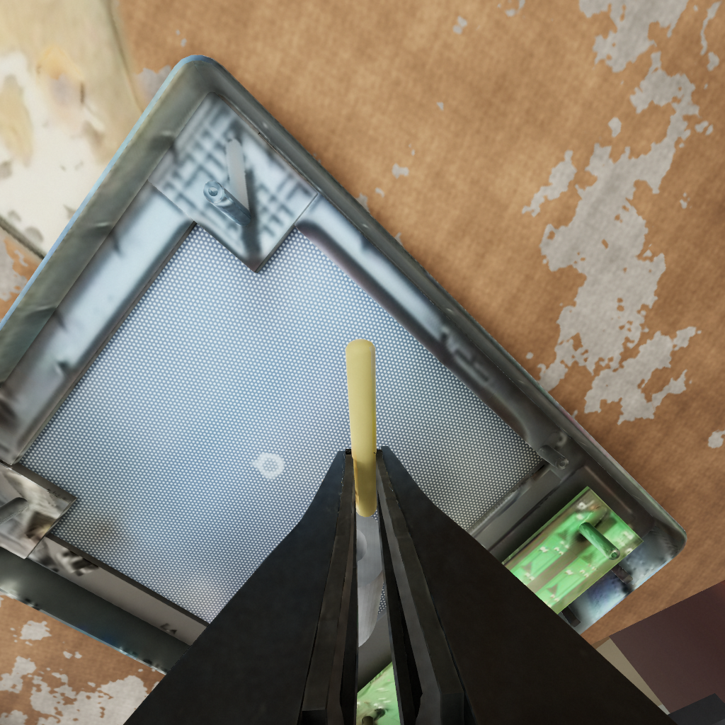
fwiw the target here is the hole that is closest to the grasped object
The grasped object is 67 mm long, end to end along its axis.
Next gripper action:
Swing the grasped object's back end 5 deg right, pivoting on its leading end. Shift the grasped object 4.7 mm left and 3.5 mm to the near side. Then slide it straight in.
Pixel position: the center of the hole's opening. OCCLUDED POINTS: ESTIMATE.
[350, 544]
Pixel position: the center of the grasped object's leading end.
[366, 510]
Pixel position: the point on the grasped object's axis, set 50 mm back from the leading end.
[361, 397]
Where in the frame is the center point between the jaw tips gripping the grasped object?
[364, 462]
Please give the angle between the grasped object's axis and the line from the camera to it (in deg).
35 deg
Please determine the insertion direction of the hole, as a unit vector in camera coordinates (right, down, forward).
[-0.06, 0.90, 0.43]
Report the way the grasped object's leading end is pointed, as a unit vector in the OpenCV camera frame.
[0.03, 0.90, 0.44]
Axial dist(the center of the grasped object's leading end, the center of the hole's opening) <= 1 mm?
no
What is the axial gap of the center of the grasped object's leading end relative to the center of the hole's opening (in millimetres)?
15.7 mm
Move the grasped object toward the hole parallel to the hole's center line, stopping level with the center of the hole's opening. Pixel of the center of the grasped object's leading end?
[363, 536]
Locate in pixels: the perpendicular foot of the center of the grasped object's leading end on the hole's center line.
[352, 517]
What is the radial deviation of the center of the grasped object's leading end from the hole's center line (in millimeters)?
5.9 mm
